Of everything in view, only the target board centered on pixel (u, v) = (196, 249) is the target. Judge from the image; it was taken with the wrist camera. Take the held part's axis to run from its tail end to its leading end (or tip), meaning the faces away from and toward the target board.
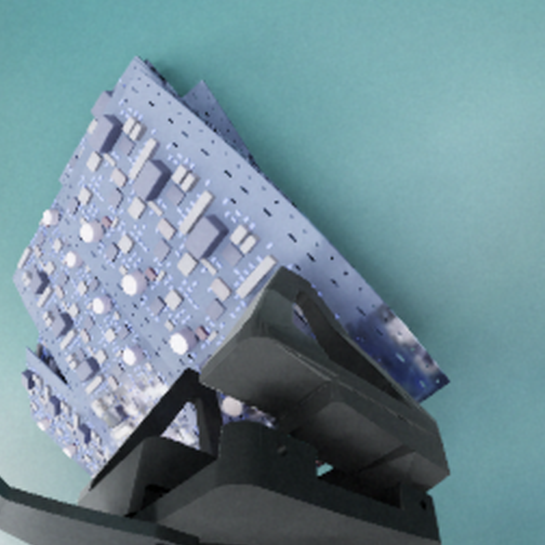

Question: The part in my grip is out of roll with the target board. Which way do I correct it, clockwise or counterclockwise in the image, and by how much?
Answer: Clockwise, by 2°.
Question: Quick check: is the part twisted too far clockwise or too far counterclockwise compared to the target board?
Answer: counterclockwise
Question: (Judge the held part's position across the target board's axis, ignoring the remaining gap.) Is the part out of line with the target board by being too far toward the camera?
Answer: Yes
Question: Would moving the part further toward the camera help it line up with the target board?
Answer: No
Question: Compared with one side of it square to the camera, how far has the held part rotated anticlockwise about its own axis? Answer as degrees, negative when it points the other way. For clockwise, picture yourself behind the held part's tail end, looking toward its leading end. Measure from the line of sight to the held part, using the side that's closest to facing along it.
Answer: 25
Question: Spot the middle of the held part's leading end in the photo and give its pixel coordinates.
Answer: (211, 283)
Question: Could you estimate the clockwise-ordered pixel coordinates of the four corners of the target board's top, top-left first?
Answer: (133, 57), (410, 335), (257, 442), (57, 202)
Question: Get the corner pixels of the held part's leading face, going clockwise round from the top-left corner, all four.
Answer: (140, 69), (450, 380), (278, 489), (59, 227)
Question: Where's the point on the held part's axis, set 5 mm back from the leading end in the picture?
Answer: (205, 285)
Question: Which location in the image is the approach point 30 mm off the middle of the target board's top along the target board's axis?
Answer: (157, 262)
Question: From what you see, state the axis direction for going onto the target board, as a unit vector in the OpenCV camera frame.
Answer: [0.52, -0.33, 0.79]
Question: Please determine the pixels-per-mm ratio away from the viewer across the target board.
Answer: 1.7
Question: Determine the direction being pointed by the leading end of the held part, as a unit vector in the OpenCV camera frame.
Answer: [0.54, -0.30, 0.79]
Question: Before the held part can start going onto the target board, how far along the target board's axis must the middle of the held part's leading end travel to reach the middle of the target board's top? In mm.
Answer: 17 mm
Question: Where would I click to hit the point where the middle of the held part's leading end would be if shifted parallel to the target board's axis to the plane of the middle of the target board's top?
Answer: (230, 274)
